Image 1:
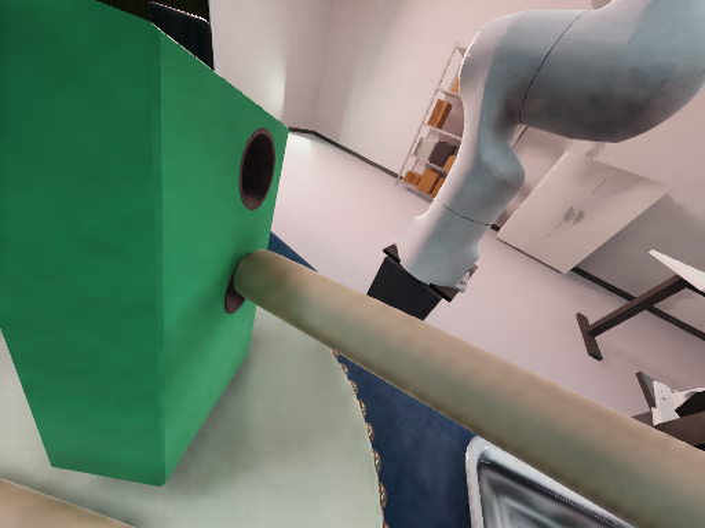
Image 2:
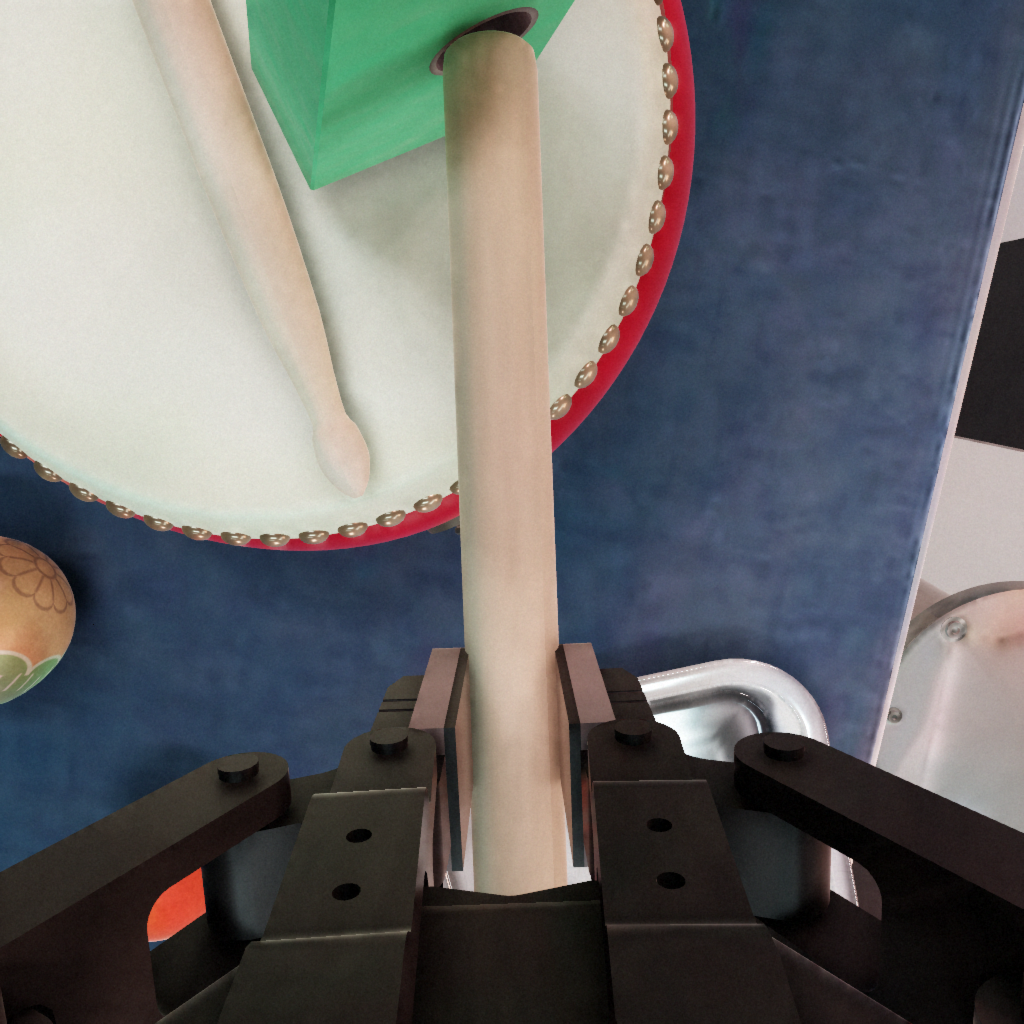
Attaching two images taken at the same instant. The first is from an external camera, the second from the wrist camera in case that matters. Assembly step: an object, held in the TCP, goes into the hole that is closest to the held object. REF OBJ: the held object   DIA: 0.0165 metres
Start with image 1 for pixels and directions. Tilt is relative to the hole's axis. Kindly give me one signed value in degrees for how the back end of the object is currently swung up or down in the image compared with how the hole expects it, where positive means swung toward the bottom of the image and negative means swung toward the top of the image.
+9.7°
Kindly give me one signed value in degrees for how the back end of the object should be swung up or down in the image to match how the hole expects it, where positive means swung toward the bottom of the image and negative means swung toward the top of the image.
-9.7°
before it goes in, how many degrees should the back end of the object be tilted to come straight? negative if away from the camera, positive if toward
-22.8°
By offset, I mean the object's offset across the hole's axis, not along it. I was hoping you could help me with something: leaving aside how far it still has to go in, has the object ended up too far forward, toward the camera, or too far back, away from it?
forward
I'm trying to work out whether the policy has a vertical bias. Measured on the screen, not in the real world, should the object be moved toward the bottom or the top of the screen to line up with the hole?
Bottom
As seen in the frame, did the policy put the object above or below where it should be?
Above
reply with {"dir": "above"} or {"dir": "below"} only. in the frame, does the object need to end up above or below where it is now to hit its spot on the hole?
{"dir": "below"}
